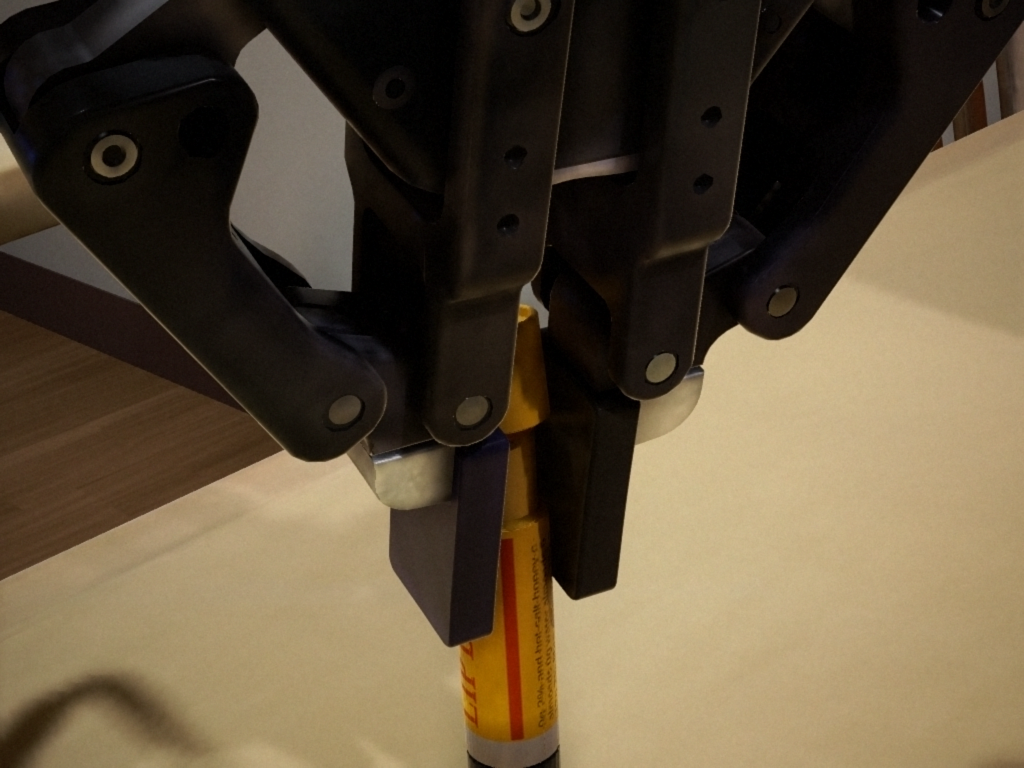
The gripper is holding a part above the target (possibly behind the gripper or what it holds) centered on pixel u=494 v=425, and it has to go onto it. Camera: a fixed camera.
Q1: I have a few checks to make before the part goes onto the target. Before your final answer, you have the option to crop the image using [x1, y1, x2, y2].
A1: [410, 370, 580, 540]
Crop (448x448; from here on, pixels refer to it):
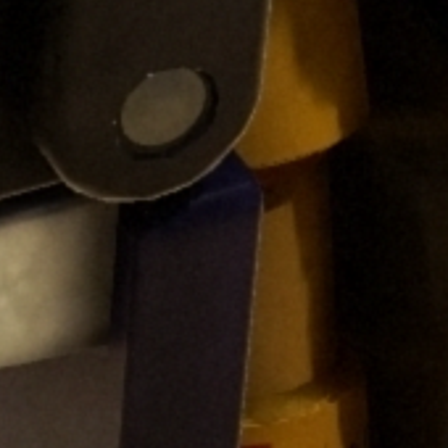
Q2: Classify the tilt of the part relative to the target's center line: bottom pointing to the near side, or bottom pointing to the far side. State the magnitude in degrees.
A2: near side, 8 degrees
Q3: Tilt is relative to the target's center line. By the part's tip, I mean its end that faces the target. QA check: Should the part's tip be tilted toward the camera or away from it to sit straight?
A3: The tip should be tilted 8° away from the camera.
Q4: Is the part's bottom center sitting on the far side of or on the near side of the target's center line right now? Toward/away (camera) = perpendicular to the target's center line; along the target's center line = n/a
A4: near side
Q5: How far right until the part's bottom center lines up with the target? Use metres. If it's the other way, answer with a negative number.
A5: -0.001
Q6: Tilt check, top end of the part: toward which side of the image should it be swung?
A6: Right
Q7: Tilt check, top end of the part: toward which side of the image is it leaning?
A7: Left
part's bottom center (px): [230, 132]
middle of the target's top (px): [222, 147]
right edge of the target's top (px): [327, 141]
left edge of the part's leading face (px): [90, 149]
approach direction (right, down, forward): [0.05, 0.91, 0.41]
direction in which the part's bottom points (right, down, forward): [0.12, 0.95, 0.28]
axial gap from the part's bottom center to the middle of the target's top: 0.002 m
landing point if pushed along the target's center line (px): [233, 171]
